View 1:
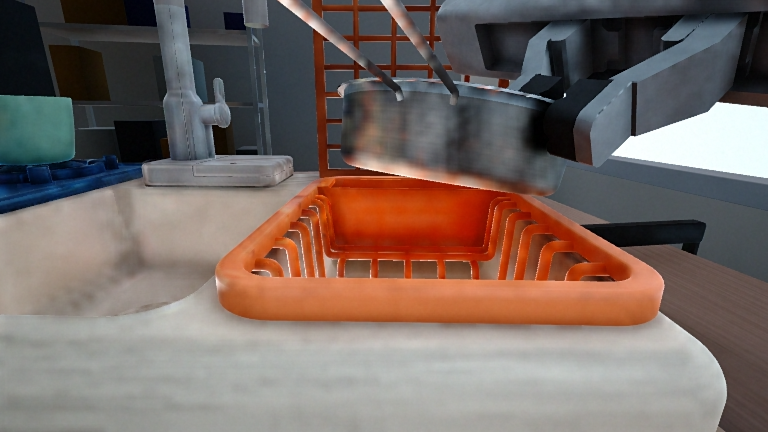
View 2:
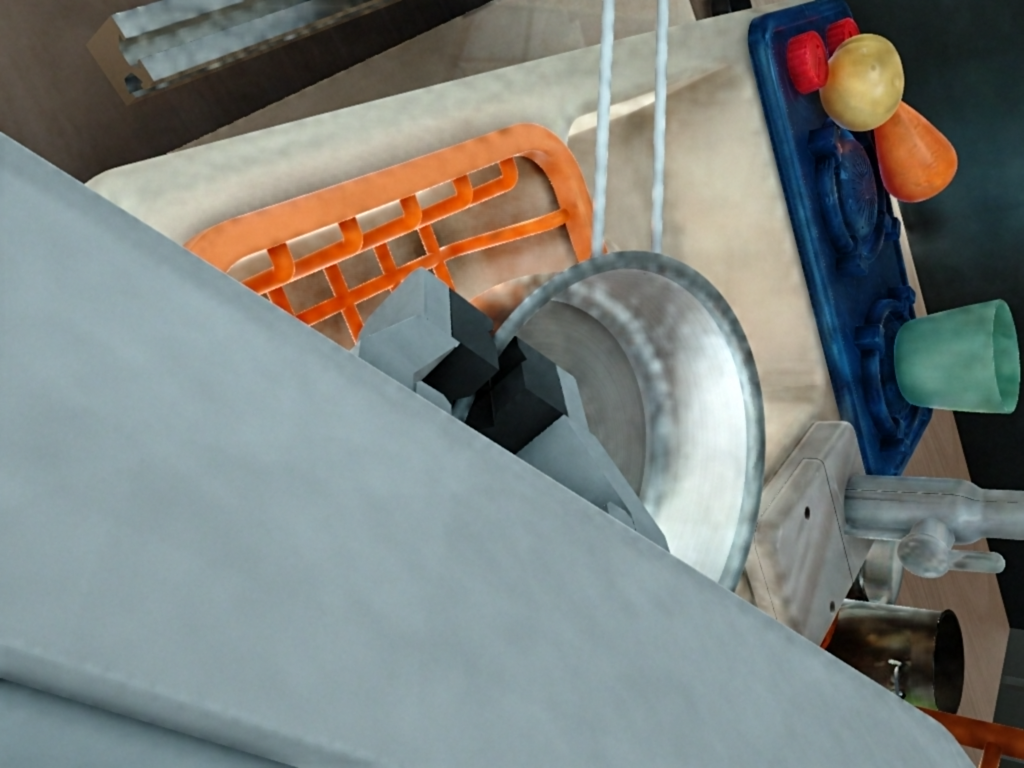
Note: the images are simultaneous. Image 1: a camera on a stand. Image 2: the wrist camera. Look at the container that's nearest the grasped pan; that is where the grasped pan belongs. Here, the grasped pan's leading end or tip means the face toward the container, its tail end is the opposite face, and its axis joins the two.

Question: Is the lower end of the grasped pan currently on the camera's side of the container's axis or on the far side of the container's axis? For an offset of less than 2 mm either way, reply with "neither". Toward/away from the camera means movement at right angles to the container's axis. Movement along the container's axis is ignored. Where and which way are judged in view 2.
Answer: camera's side
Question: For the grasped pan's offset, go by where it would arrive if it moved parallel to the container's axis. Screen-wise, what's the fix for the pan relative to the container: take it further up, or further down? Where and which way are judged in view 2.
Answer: Take it further down on the screen.
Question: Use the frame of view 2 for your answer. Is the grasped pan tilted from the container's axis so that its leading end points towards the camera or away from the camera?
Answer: away
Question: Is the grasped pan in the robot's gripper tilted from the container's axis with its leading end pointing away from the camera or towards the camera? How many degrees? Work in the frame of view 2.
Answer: away, 3 deg
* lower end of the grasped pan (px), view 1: (442, 179)
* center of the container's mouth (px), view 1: (416, 206)
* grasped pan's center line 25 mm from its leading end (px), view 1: (453, 119)
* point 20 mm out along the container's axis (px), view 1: (418, 162)
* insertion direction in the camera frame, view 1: [-0.01, 0.96, 0.28]
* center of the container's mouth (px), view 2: (526, 476)
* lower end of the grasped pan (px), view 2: (533, 472)
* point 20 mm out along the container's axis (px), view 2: (588, 478)
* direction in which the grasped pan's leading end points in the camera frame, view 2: [-0.65, -0.12, 0.75]
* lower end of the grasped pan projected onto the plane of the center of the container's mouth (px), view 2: (490, 471)
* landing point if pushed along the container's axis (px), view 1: (441, 210)
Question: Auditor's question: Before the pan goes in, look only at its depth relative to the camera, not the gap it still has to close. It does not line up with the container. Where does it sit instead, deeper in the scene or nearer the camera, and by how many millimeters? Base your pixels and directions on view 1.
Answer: Nearer the camera, 6.2 mm
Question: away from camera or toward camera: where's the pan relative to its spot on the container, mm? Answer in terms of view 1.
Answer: toward camera, 6.2 mm
